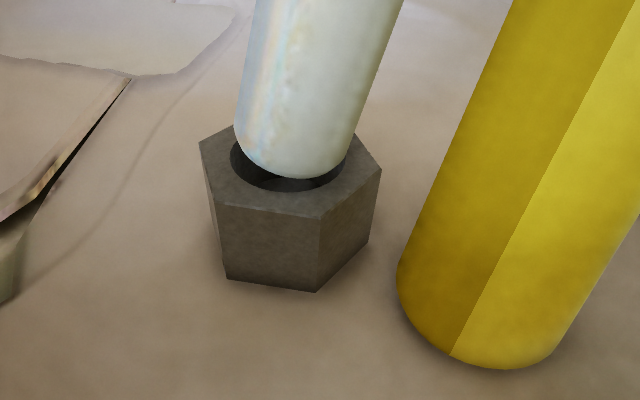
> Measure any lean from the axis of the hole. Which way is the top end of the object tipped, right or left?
It's tipped right.

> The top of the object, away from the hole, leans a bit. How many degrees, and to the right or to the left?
12° to the right

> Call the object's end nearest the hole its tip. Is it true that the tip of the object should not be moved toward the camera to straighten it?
No

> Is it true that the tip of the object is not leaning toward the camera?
Yes
